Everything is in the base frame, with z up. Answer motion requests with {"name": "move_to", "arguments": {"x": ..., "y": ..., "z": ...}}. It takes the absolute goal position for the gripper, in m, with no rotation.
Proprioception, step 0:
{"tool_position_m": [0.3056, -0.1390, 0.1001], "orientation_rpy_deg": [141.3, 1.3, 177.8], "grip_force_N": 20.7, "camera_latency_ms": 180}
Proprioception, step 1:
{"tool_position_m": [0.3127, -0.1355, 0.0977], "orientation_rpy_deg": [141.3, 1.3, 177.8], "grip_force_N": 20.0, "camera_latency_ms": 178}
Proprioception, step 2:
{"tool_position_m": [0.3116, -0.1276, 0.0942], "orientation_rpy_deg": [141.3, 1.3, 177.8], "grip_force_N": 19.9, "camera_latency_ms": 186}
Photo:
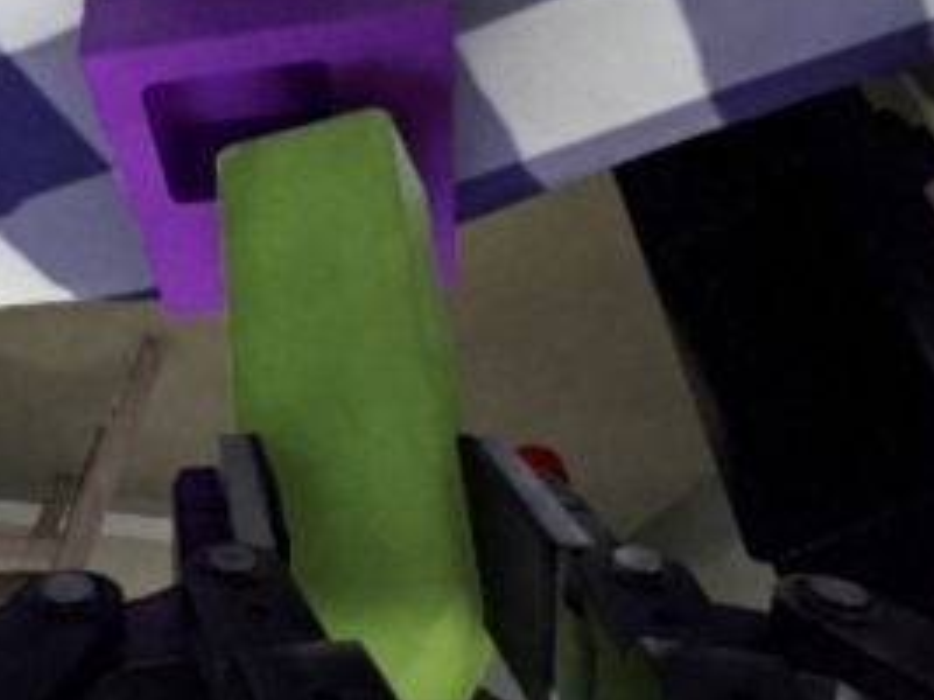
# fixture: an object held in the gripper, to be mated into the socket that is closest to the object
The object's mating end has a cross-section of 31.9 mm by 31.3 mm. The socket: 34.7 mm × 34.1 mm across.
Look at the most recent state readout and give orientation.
[141.3, 1.3, 177.8]
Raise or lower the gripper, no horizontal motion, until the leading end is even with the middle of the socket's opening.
{"name": "move_to", "arguments": {"x": 0.3116, "y": -0.1276, "z": 0.0875}}
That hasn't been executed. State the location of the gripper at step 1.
[0.3127, -0.1355, 0.0977]
